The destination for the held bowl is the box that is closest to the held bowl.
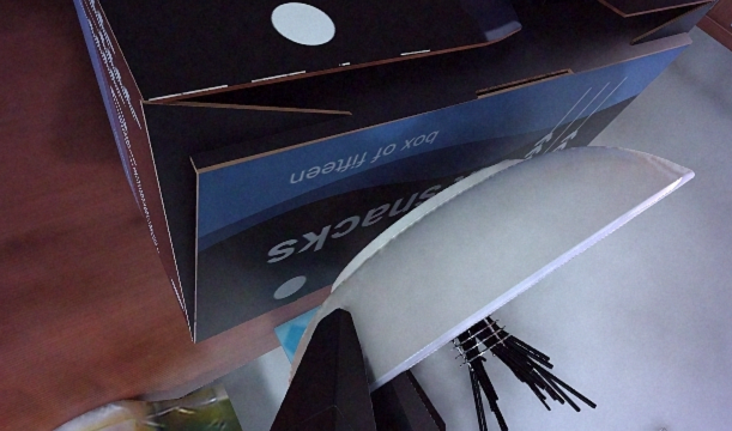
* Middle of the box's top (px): (455, 187)
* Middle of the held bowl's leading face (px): (432, 235)
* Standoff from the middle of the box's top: 11.1 mm
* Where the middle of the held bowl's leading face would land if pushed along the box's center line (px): (418, 215)

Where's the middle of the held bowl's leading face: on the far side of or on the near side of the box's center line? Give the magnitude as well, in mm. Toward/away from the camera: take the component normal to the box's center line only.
Far side, 1.8 mm

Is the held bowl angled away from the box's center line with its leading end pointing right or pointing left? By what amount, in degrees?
Left, 1 degree

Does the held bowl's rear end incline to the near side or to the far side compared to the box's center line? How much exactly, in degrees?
Far side, 1 degree
